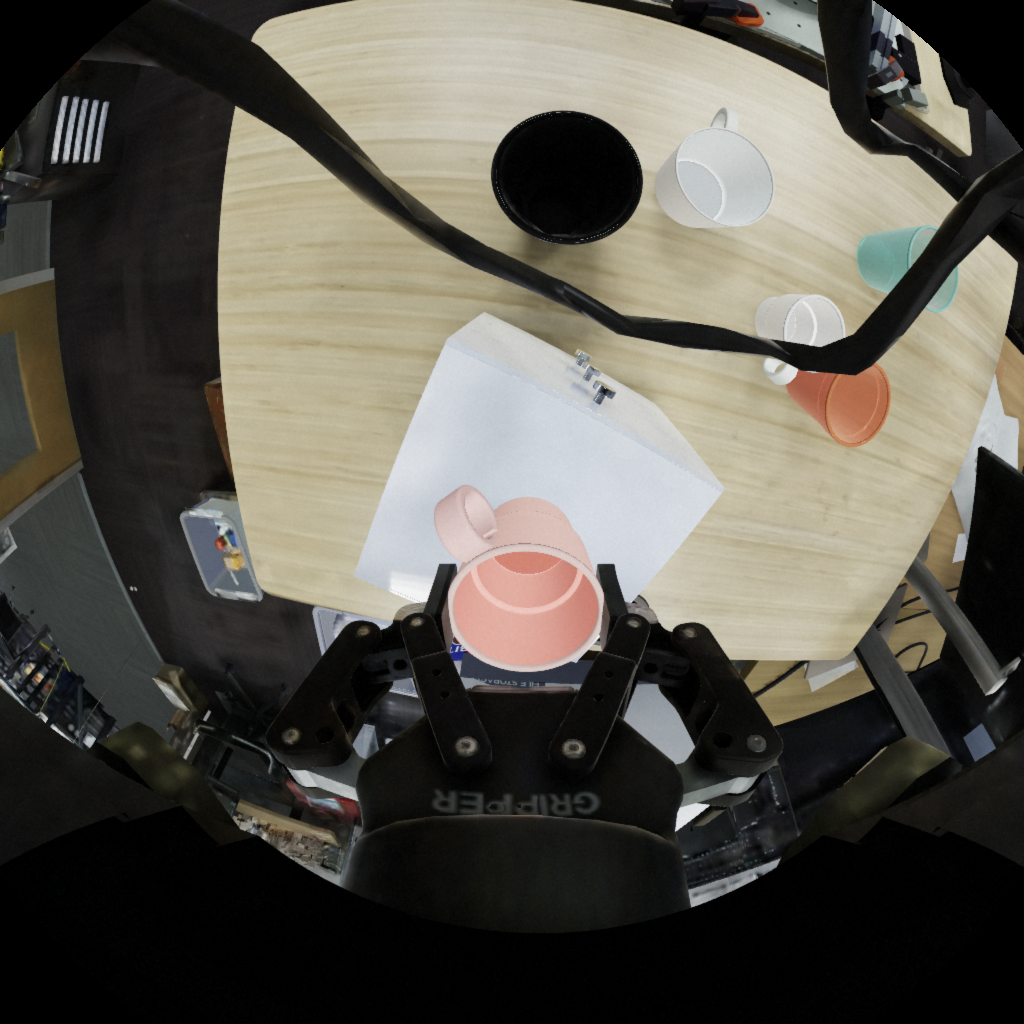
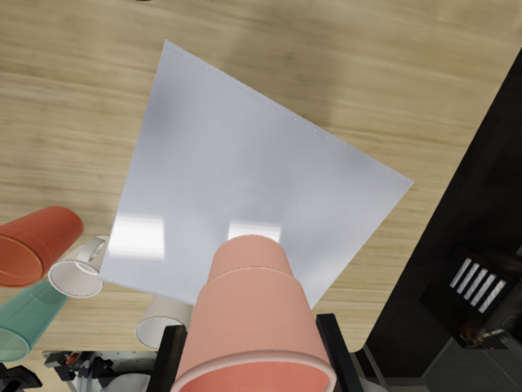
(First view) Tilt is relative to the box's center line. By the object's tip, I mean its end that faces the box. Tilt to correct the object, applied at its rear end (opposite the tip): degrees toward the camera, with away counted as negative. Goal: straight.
-6.9°
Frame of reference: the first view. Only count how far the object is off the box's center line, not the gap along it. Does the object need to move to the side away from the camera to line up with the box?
Yes
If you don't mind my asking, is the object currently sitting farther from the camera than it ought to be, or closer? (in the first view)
closer
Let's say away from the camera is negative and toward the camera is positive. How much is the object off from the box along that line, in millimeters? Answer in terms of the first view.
+10.9 mm
